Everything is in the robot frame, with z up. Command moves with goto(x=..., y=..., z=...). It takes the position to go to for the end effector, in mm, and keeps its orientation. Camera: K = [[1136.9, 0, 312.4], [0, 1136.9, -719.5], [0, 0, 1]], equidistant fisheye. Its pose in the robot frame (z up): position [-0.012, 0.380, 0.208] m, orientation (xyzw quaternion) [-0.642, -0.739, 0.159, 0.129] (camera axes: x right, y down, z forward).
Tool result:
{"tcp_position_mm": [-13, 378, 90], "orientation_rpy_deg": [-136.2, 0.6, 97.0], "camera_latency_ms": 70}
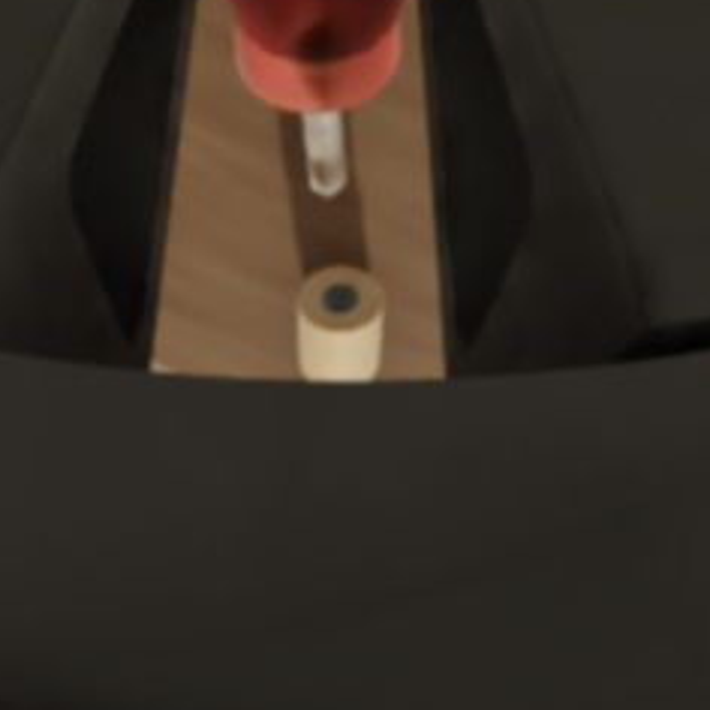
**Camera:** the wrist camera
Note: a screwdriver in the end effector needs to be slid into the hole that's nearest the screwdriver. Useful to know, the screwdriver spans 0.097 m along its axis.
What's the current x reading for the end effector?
-13
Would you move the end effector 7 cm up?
goto(x=-13, y=378, z=160)
